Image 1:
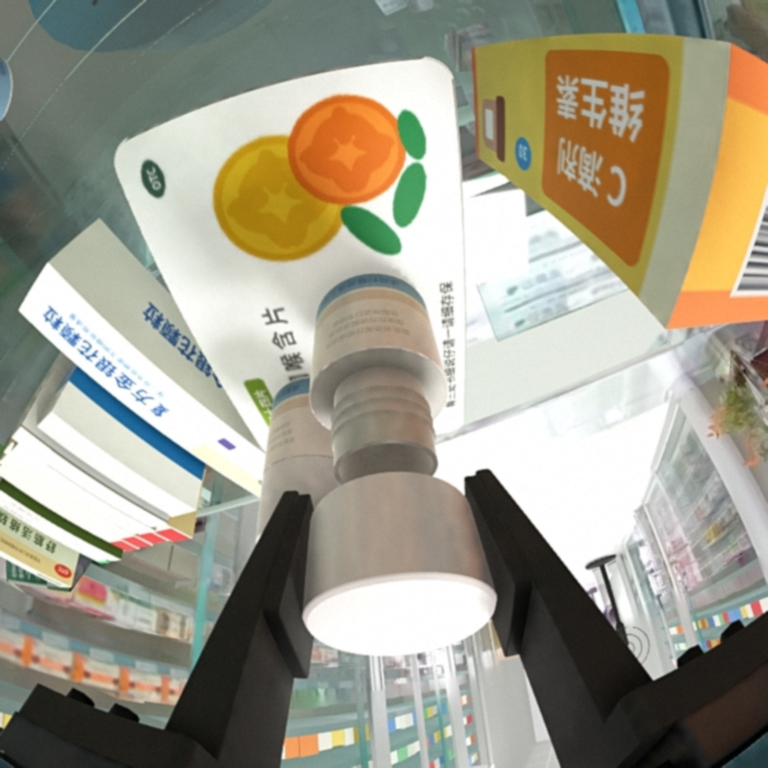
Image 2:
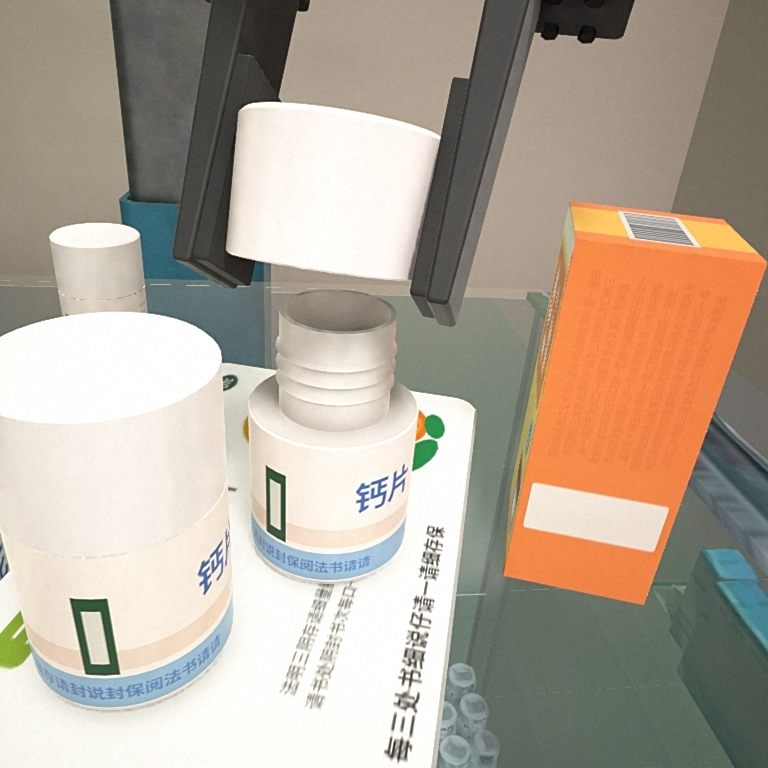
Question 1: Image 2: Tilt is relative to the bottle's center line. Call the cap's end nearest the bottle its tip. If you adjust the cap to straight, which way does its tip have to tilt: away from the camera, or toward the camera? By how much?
Away from the camera, 15 degrees
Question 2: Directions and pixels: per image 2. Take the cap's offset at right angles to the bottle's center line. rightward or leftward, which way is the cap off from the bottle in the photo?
leftward
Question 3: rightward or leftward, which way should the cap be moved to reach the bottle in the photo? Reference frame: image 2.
rightward
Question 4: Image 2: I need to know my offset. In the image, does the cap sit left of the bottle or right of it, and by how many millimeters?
Left of it, 3 mm
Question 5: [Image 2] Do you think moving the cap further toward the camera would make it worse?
Yes
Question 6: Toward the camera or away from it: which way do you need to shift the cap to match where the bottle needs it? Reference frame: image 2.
Away
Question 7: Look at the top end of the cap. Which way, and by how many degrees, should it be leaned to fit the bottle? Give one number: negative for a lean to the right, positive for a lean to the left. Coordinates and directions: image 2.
+5°
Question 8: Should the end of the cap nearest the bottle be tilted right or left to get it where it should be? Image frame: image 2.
right
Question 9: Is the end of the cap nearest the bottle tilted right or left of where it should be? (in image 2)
left
